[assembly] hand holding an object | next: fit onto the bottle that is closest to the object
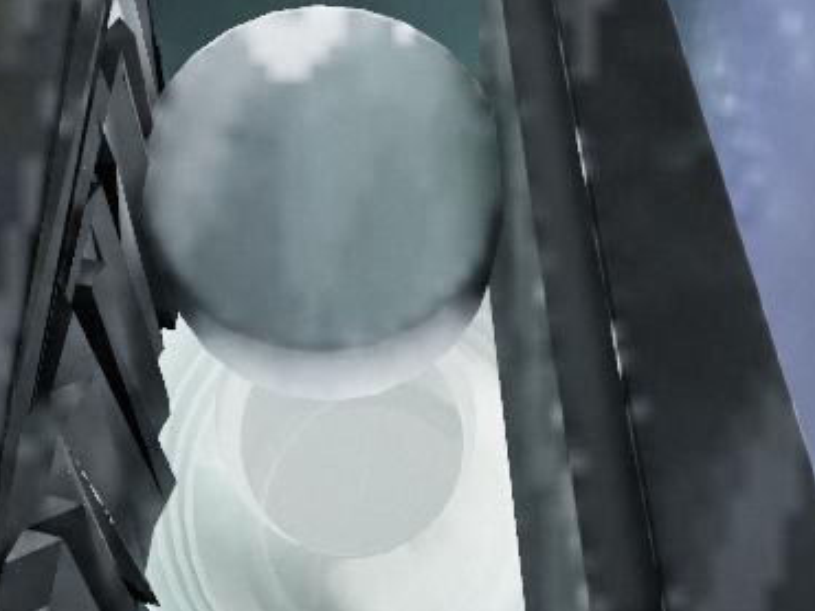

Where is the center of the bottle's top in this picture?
(344, 412)
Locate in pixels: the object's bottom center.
(327, 235)
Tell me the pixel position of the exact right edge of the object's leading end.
(494, 232)
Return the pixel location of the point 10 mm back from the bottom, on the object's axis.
(321, 184)
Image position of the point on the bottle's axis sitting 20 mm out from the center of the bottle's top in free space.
(336, 379)
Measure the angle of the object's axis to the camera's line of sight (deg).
20°
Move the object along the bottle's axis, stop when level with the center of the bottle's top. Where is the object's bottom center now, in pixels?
(335, 281)
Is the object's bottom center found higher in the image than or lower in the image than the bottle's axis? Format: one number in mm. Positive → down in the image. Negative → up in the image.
-11
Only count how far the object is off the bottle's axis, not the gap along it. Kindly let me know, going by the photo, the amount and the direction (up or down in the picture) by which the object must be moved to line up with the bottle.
Down, 11 mm
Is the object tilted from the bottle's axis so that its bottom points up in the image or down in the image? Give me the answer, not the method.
down
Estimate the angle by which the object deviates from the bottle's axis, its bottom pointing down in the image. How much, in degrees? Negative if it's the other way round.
7
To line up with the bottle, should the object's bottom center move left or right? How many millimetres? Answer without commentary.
right, 1 mm
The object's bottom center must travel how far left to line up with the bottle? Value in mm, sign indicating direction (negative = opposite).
-1
